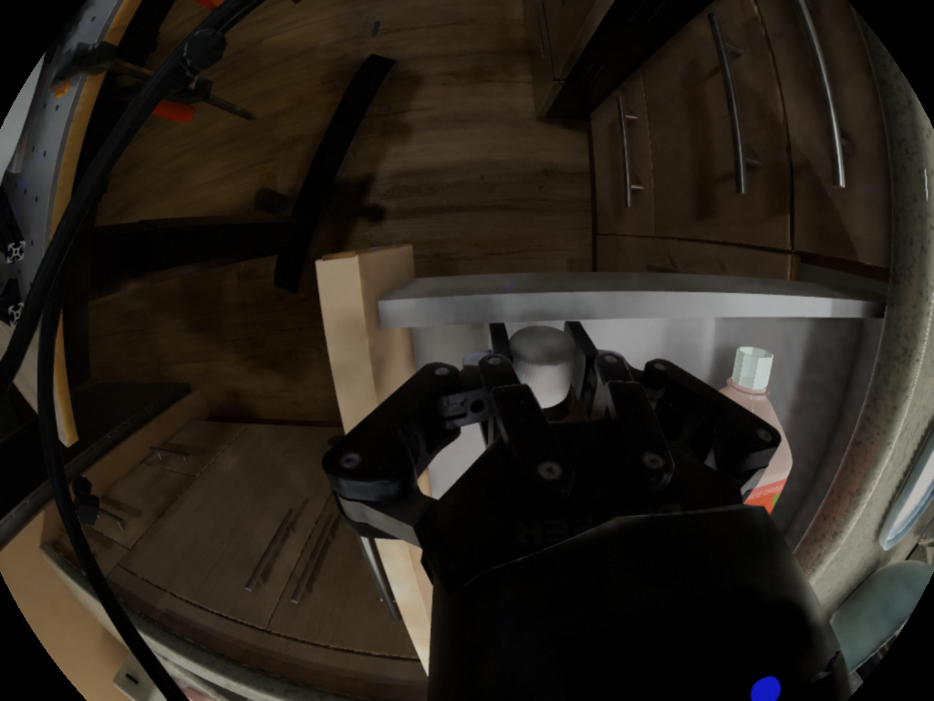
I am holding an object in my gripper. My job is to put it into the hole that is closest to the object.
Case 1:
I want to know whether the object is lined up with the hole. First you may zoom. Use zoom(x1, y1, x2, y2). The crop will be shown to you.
zoom(480, 320, 600, 440)
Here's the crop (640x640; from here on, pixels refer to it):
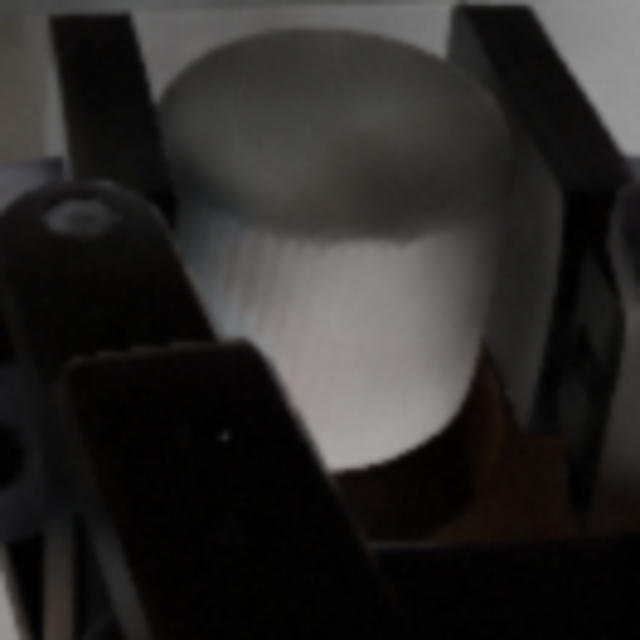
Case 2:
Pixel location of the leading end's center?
[300, 344]
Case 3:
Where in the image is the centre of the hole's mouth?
[325, 400]
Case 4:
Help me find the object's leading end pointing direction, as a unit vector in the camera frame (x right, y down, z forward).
[0.02, 0.82, 0.58]
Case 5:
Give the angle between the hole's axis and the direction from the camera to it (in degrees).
39
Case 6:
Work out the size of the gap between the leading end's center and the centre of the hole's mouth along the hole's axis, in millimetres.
3
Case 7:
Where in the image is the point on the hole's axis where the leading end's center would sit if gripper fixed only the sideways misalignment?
[328, 375]
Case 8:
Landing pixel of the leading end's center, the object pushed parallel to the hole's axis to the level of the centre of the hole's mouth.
[297, 369]
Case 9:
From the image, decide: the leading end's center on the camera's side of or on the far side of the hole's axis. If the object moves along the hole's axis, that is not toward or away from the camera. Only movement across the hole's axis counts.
Far side
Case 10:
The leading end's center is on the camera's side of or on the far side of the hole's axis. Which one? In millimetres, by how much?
3 mm to the far side
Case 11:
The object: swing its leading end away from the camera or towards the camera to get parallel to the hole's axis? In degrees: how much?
10° away
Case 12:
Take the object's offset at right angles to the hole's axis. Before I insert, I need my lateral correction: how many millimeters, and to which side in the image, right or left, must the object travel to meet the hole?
3 mm, right
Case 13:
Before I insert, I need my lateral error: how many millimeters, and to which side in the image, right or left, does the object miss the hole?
3 mm, left
